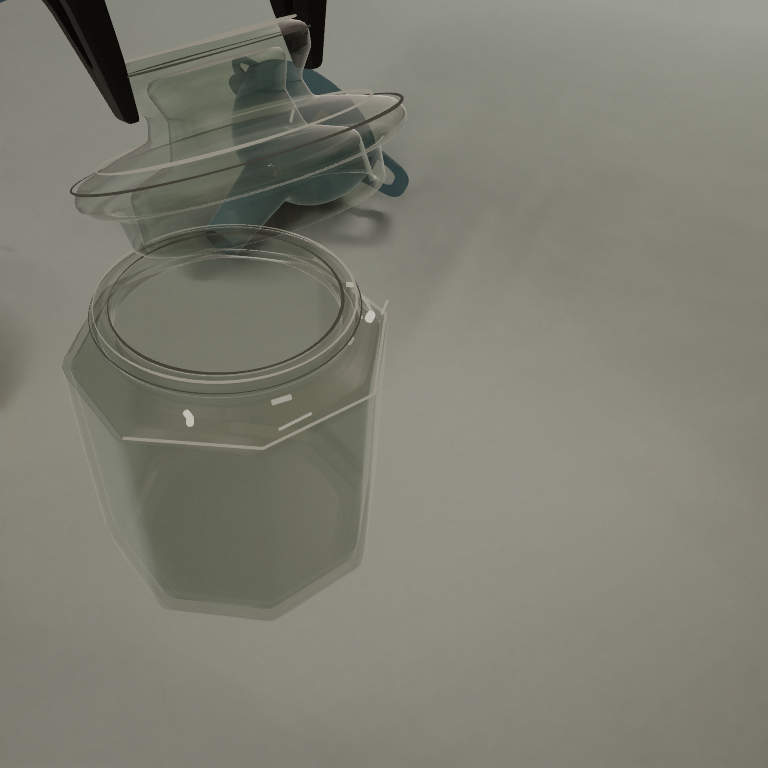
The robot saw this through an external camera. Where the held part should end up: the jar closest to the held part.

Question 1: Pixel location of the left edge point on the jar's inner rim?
(105, 302)
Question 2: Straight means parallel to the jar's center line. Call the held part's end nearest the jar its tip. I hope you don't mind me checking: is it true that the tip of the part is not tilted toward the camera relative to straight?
No
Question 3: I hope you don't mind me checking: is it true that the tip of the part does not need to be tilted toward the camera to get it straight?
Yes
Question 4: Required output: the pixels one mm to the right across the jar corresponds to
2.9
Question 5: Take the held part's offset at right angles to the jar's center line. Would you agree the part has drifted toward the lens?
Yes
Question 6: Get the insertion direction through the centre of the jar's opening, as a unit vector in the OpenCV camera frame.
[-0.05, 0.73, 0.68]
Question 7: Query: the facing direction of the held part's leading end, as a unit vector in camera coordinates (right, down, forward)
[0.24, 0.88, 0.42]
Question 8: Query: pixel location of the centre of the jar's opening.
(226, 295)
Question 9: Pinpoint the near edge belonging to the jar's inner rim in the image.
(229, 372)
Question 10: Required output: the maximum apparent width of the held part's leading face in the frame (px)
263
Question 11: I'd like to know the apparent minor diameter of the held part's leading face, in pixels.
54
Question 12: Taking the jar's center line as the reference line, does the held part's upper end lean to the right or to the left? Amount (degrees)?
14 degrees left
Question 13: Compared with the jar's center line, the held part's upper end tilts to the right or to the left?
left
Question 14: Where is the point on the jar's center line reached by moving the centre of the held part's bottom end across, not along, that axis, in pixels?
(214, 169)
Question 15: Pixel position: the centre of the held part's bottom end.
(260, 212)
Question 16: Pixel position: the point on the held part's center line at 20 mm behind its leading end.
(239, 144)
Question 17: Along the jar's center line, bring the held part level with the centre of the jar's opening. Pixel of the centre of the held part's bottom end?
(267, 341)
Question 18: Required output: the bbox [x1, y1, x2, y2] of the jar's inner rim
[106, 233, 340, 372]
